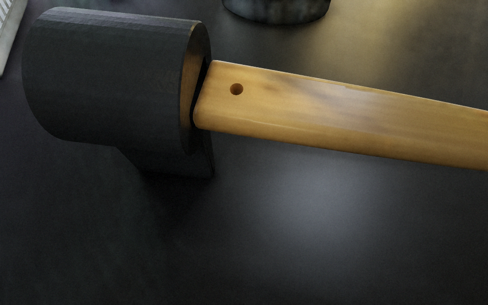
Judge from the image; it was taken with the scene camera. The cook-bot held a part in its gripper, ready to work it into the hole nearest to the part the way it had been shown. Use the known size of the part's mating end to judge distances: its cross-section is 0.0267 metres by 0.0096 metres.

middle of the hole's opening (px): (199, 92)
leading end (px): (202, 92)
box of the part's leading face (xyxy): [190, 60, 211, 126]
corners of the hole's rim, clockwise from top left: (204, 52), (207, 73), (193, 132), (188, 115)
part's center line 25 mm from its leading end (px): (271, 102)
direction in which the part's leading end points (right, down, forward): [-0.98, -0.17, 0.11]
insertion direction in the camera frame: [-0.99, -0.12, 0.04]
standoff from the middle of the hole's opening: 1.1 mm
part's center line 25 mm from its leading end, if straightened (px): (271, 100)
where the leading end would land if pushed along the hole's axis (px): (199, 92)
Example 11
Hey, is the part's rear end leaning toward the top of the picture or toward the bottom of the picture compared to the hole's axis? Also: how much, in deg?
2 degrees down
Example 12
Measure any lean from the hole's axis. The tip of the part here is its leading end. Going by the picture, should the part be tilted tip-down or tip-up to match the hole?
tip-down
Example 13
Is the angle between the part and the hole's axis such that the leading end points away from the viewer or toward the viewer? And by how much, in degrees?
5 degrees away
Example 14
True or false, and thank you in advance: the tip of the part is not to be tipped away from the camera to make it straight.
True
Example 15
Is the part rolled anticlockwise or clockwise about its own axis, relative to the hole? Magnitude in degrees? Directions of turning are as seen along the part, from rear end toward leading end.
0 degrees
